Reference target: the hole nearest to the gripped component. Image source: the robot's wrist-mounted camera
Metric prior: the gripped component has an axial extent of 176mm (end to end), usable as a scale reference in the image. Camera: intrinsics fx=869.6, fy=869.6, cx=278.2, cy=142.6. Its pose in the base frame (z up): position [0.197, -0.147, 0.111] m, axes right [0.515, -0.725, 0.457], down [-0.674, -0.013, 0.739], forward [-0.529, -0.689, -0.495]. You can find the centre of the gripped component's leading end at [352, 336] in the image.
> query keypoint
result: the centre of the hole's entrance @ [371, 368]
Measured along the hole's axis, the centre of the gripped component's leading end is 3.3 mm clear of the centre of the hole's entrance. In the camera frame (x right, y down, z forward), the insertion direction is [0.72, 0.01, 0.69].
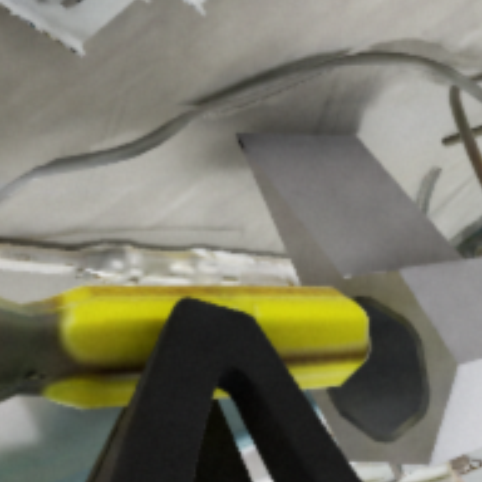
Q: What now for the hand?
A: Tilt the gripped component's rear end 7.8° down in the image and 3.6° toward the camera, pivoting on its leading end. Move the gripped component 6.9 mm down in the image. Then push it straight in.
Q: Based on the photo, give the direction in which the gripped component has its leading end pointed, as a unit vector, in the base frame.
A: [0.00, -0.99, 0.15]
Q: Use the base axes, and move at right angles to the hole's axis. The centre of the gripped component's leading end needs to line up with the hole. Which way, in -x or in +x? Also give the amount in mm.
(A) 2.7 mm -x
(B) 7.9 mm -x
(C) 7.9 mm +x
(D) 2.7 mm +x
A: A
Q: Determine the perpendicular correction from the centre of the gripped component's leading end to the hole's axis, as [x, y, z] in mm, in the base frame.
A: [-2.7, 0.0, 6.4]
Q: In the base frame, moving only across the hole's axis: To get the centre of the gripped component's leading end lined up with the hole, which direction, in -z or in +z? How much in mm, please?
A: 6.4 mm +z
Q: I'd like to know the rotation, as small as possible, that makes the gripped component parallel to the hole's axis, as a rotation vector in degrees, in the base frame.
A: [9, 0, 0]
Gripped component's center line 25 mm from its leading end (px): [254, 338]
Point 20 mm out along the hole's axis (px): [302, 385]
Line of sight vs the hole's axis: 42.1°
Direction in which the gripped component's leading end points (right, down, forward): [0.79, 0.12, 0.61]
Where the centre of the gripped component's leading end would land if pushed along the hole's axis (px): [363, 334]
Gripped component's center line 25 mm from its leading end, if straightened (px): [262, 355]
